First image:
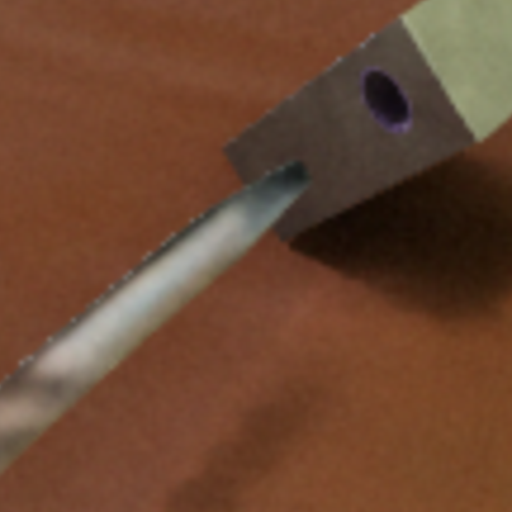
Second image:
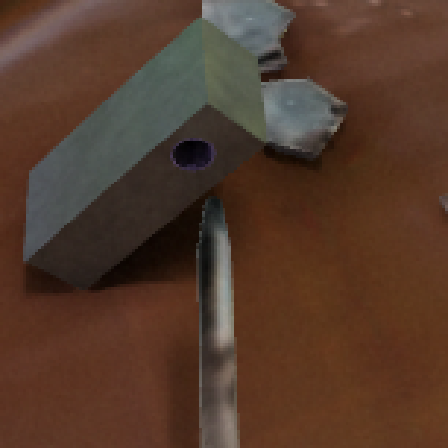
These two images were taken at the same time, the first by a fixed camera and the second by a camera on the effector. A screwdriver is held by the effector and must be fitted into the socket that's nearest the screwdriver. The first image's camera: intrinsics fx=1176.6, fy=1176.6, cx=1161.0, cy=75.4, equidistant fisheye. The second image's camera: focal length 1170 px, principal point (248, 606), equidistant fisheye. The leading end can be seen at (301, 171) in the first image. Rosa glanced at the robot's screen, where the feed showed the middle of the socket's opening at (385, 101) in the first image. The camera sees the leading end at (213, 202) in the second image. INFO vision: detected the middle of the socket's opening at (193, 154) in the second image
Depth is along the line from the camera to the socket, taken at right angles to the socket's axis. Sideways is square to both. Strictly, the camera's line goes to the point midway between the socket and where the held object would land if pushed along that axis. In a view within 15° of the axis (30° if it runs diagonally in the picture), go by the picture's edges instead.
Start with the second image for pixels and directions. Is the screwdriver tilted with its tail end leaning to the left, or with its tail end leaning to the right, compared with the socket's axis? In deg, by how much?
Left, 1°

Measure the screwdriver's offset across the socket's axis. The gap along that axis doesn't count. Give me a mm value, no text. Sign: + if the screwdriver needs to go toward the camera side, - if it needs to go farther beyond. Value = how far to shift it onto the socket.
-2.9

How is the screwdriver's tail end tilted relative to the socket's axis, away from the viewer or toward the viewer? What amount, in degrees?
Away, 2°

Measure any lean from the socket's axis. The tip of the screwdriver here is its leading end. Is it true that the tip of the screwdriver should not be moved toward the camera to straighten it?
Yes
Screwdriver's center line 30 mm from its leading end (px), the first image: (103, 348)
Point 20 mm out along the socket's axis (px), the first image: (270, 193)
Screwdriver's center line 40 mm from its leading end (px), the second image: (223, 373)
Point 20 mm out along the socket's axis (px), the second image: (197, 224)
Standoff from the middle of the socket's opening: 17.5 mm
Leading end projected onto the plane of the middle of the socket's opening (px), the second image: (208, 142)
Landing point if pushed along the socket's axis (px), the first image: (403, 90)
